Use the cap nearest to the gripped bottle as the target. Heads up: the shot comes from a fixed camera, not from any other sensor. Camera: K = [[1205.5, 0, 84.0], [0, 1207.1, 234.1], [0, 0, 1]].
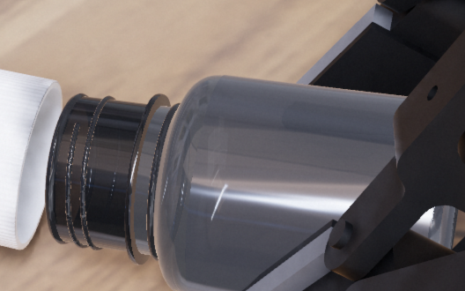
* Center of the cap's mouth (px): (39, 165)
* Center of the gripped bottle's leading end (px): (68, 168)
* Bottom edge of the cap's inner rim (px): (23, 243)
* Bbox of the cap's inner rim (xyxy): [16, 87, 60, 242]
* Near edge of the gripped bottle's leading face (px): (45, 164)
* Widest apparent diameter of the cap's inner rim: 158 px
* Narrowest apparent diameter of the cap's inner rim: 30 px
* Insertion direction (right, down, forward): [-0.97, -0.21, 0.14]
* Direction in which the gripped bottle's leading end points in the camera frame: [-0.95, -0.14, 0.27]
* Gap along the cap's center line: 6 mm
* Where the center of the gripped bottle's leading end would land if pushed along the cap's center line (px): (42, 163)
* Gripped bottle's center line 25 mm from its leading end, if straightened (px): (182, 192)
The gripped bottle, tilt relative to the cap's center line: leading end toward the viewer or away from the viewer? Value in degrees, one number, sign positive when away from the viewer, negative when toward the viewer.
7
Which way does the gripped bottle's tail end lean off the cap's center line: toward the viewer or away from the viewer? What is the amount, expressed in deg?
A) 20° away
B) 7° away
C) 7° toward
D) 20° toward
C
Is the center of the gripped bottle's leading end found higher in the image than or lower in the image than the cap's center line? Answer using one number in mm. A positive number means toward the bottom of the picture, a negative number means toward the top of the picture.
-1
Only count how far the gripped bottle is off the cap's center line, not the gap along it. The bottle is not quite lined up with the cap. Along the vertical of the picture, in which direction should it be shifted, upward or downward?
Downward
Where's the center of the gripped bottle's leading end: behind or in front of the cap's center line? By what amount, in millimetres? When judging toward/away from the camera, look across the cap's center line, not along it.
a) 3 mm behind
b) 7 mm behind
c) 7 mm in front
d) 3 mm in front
a
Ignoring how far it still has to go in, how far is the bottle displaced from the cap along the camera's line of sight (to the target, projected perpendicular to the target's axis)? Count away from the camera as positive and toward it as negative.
+3 mm
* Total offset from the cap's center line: 3 mm
